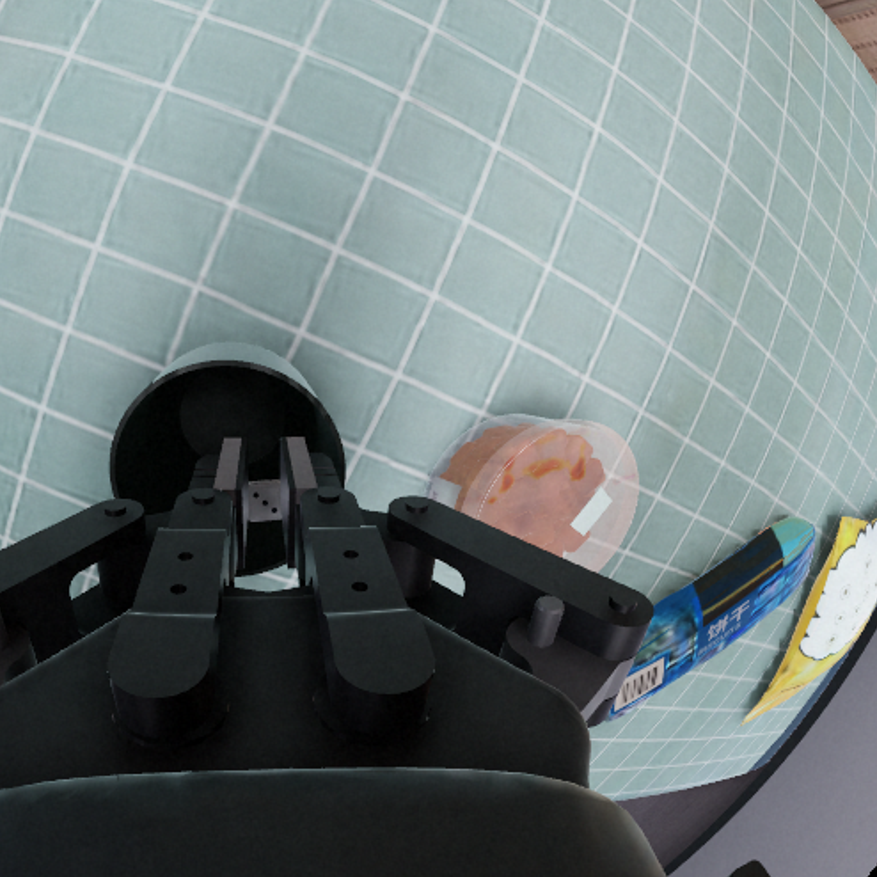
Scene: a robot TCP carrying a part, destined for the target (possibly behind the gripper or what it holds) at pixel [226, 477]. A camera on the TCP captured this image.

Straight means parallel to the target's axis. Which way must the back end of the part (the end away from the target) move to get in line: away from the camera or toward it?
Away from the camera
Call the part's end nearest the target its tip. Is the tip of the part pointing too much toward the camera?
No
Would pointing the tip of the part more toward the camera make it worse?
No
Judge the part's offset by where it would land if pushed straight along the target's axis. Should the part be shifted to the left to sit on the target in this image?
Yes
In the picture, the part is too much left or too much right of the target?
Too much right
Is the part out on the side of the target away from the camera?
Yes
